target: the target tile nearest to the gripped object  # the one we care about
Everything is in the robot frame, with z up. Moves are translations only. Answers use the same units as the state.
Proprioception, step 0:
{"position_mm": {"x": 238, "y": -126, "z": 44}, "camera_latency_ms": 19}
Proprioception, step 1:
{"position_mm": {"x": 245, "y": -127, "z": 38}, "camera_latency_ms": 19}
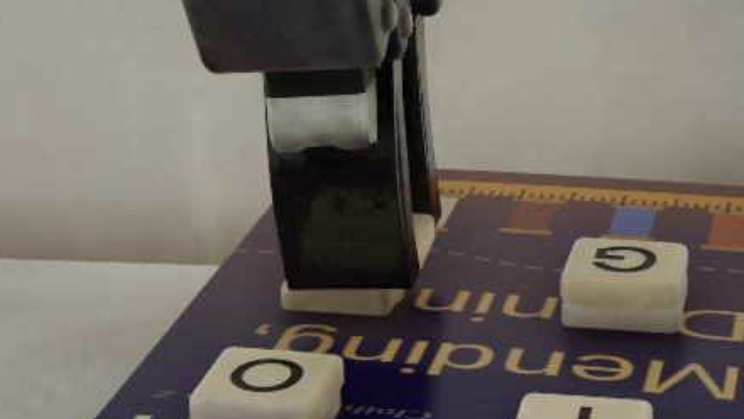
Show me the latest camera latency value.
19 ms
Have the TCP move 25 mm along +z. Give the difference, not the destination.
{"x": 0, "y": 0, "z": 25}
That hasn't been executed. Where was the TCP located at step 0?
{"x": 238, "y": -126, "z": 44}
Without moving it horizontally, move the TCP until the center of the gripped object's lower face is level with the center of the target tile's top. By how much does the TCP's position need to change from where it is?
{"x": 0, "y": 0, "z": -3}
